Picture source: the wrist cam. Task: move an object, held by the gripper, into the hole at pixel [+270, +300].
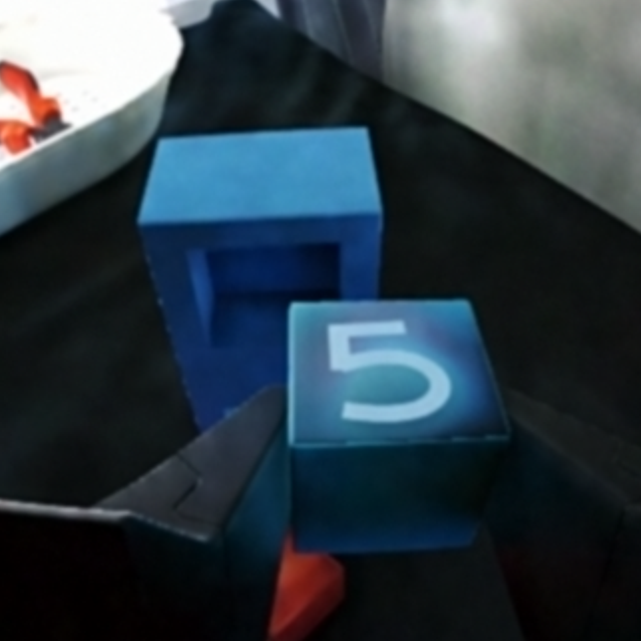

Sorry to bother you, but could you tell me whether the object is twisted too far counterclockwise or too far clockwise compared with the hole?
Clockwise
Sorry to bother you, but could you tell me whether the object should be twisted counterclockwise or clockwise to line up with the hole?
Counterclockwise
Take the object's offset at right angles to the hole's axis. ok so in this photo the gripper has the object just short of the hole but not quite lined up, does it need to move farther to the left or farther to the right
farther to the left
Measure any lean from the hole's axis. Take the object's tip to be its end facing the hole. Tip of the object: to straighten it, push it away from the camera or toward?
Toward
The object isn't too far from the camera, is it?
No, it isn't.
